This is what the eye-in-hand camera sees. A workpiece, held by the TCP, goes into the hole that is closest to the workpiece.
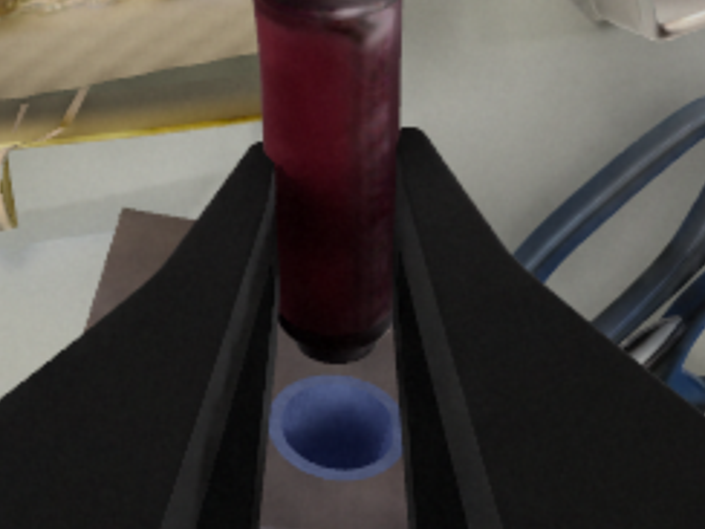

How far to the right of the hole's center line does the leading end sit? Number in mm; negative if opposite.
-3.3
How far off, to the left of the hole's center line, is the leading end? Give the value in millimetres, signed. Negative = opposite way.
3.3
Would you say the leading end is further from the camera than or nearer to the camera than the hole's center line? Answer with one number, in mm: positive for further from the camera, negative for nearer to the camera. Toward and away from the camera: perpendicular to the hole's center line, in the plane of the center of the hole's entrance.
-2.4
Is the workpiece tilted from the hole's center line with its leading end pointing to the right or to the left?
Right
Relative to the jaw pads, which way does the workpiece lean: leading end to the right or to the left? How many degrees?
Right, 1 degree
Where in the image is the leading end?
[337, 334]
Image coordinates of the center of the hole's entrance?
[338, 425]
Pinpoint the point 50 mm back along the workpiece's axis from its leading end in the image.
[330, 20]
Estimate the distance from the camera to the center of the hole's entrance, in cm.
15.5 cm
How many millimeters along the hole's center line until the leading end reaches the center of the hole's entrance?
23.8 mm
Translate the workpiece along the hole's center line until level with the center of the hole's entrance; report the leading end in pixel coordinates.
[314, 432]
